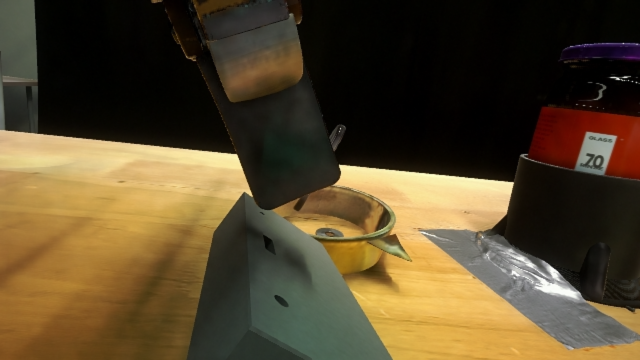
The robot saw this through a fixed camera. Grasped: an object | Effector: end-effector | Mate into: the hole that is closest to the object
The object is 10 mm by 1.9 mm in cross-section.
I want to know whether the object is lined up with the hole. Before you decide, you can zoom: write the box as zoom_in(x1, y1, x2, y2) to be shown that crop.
zoom_in(220, 80, 420, 280)
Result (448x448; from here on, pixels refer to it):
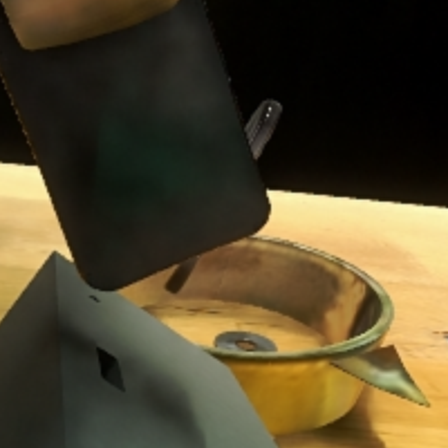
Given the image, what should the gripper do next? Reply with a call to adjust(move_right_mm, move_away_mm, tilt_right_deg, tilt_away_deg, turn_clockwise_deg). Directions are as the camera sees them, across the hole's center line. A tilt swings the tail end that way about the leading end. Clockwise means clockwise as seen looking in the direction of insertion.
adjust(0.2, 0.2, 7, 3, -7)
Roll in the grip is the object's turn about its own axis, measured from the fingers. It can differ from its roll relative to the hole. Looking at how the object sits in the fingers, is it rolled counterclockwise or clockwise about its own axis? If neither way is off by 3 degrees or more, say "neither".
clockwise
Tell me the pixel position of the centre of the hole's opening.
[110, 368]
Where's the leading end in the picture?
[167, 288]
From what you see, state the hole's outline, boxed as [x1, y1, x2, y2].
[95, 344, 126, 393]
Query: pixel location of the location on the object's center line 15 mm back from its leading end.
[229, 181]
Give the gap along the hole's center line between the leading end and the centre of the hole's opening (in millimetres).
12.0
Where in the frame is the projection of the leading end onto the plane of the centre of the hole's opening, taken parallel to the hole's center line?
[108, 367]
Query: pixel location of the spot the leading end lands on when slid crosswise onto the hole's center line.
[169, 289]
